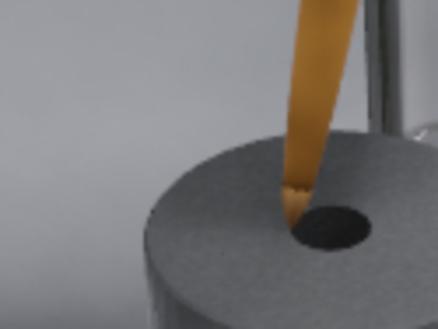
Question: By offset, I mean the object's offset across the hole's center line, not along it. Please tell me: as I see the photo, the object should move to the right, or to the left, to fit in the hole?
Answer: To the right
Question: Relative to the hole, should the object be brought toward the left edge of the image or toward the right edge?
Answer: It should be brought toward the right edge.
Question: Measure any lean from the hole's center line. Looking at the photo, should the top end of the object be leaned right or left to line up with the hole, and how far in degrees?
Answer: Left, 10°
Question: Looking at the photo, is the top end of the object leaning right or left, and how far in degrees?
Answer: Right, 10°
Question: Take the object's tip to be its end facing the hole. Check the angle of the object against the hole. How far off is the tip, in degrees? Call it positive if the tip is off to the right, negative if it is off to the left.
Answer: -10°
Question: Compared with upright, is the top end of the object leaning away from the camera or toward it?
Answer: away
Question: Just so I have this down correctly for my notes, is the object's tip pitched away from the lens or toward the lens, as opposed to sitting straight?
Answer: Toward
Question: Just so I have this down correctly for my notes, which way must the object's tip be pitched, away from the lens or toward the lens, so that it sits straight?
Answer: Away
